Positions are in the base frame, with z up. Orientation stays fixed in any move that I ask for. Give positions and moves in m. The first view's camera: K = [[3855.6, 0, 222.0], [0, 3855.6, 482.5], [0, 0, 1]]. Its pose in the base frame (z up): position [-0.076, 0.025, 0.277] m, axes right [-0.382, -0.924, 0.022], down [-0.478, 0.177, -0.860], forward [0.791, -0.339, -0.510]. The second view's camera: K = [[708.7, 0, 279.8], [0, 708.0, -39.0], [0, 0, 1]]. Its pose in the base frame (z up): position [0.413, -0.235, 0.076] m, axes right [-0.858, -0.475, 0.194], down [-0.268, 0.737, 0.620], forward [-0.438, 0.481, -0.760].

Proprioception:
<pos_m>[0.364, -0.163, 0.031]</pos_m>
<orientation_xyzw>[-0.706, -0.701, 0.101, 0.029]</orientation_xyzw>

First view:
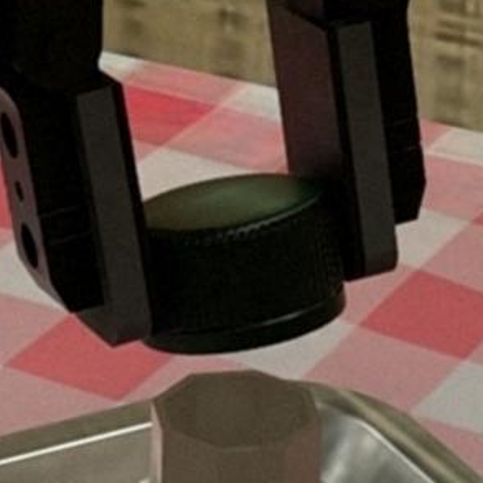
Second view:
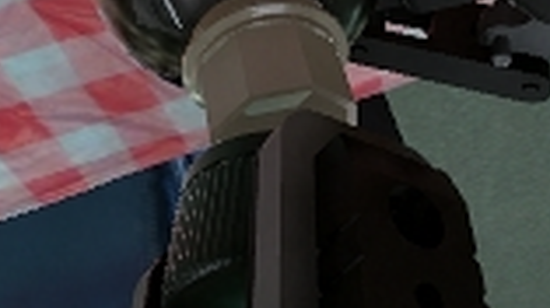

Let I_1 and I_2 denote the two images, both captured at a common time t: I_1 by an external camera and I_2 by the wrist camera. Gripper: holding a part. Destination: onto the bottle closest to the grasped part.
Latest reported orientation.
[-0.706, -0.701, 0.101, 0.029]
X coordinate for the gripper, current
0.364 m
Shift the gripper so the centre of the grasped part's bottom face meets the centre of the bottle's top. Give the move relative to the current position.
[-0.003, 0.002, -0.012]
